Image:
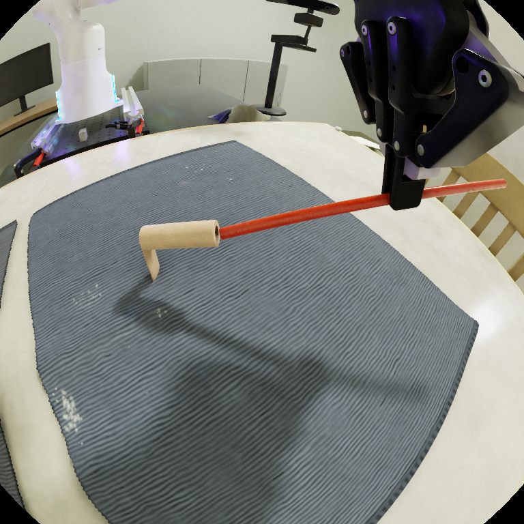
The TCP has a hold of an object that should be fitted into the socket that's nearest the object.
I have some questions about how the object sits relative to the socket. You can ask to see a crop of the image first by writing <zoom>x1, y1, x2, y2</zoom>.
<zoom>190, 190, 290, 290</zoom>
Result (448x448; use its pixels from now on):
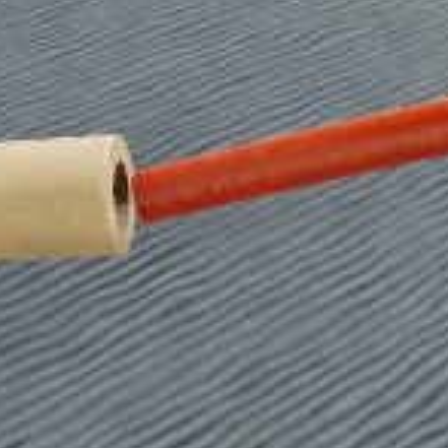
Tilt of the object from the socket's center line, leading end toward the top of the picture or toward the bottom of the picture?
Down
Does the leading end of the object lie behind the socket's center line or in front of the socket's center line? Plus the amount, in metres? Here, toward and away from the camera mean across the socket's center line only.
0.000 m
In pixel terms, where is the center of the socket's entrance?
[121, 194]
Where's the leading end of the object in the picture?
[140, 198]
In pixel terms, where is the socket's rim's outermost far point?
[129, 194]
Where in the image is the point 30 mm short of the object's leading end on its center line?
[355, 147]
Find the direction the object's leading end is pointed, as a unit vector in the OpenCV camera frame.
[-0.97, 0.21, 0.13]
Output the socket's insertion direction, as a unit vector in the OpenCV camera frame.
[-1.00, 0.03, 0.05]
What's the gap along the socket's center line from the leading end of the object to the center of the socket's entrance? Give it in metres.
0.003 m
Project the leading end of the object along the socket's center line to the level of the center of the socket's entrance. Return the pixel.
[122, 199]
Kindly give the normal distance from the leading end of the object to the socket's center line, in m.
0.001 m
